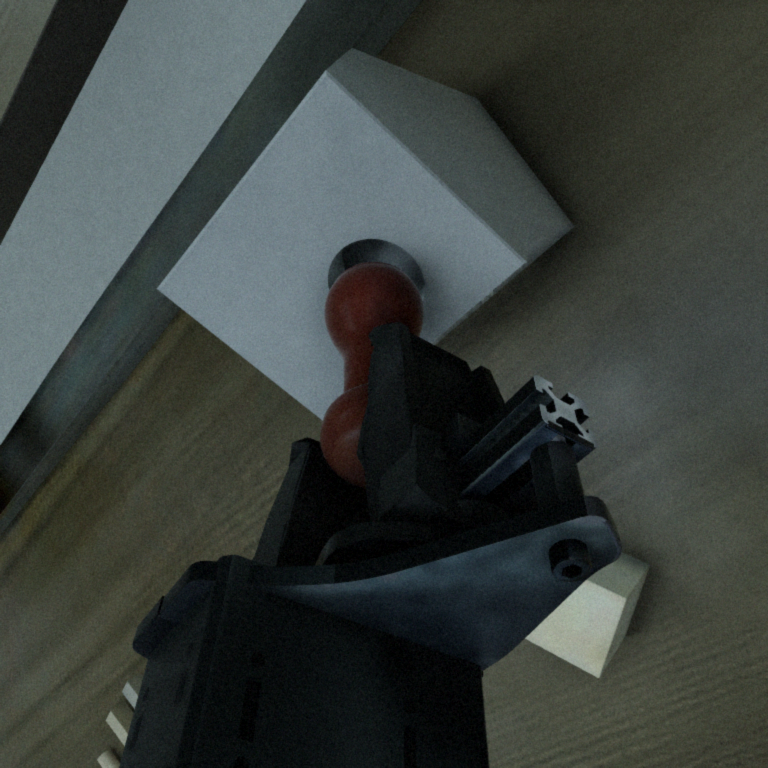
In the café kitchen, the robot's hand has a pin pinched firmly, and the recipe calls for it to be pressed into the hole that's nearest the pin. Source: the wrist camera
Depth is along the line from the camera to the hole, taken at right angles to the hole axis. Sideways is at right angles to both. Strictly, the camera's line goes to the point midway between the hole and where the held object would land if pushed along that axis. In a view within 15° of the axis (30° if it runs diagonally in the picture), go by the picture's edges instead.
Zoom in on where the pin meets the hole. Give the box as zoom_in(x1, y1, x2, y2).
zoom_in(320, 170, 480, 330)
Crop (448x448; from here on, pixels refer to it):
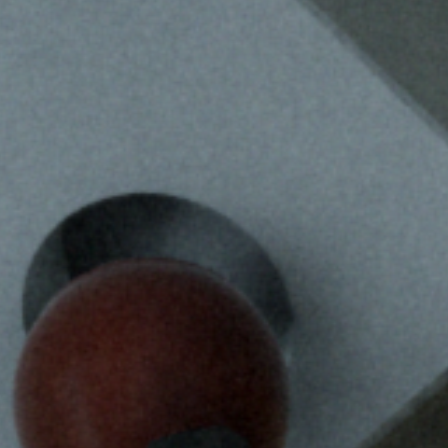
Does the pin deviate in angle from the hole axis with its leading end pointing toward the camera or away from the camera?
toward
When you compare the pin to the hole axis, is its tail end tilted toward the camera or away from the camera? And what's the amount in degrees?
away, 8°
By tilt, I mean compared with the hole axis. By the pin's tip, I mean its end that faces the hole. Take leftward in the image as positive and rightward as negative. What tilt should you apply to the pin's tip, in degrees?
-18°
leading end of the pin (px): [146, 344]
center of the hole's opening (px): [156, 322]
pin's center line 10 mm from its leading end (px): [152, 417]
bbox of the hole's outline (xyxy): [22, 192, 293, 443]
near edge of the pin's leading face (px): [190, 256]
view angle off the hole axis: 29°
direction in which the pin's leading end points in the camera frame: [-0.06, -0.75, 0.66]
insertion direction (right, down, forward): [0.19, -0.56, 0.81]
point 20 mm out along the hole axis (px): [112, 424]
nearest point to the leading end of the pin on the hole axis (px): [147, 343]
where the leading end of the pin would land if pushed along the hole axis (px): [155, 324]
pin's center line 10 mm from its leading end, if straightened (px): [124, 395]
